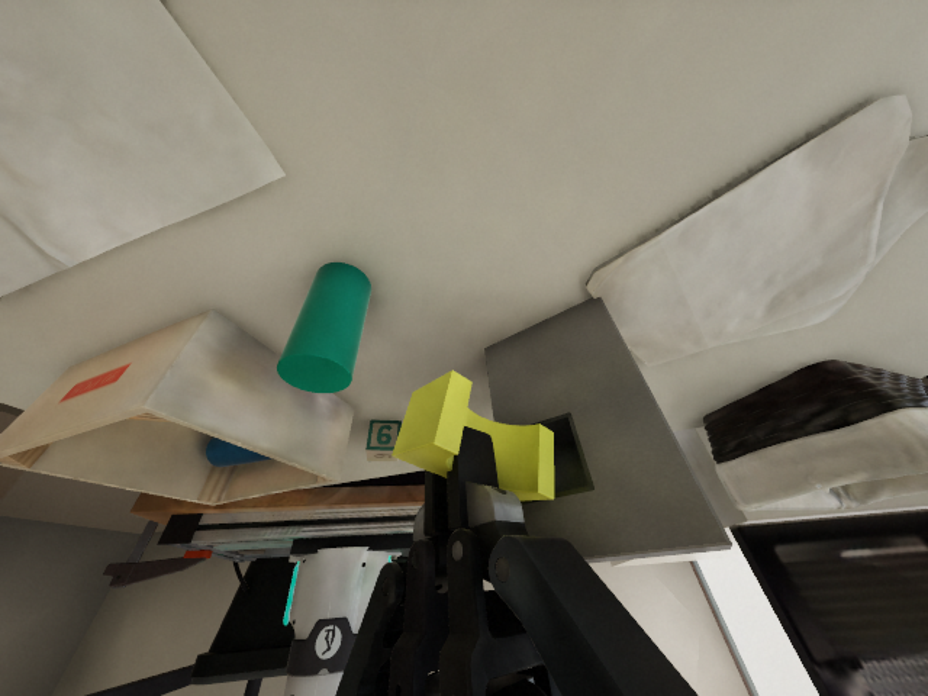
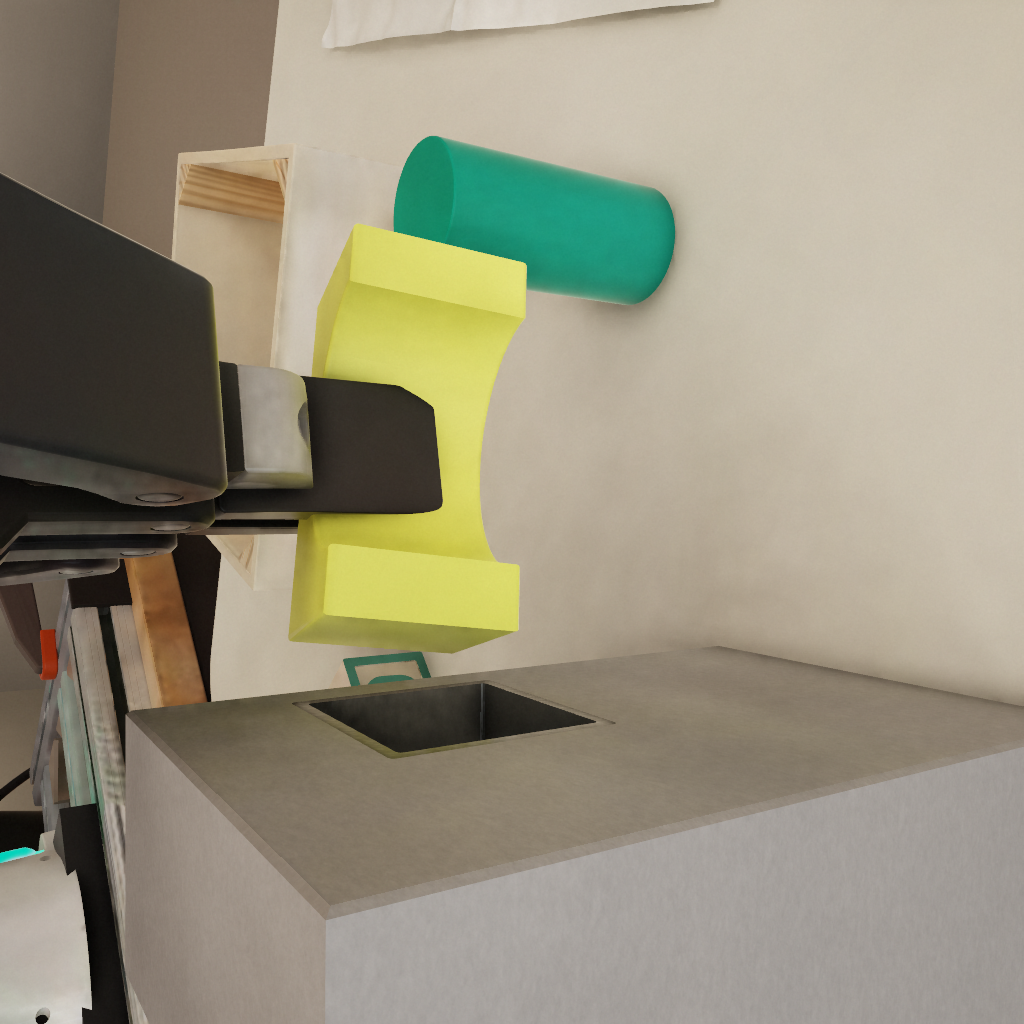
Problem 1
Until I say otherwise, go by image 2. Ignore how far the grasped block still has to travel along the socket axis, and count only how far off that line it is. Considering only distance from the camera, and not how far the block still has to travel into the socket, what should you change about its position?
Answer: Move it closer to the camera

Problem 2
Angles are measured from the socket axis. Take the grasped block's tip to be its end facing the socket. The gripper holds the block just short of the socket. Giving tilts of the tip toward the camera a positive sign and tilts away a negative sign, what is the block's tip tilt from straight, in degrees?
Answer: +17°

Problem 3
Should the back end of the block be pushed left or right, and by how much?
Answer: Left, 2°

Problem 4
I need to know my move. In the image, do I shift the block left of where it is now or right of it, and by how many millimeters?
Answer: Right of it, 7.9 mm

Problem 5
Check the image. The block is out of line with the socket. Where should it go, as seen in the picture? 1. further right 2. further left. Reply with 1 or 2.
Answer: 1
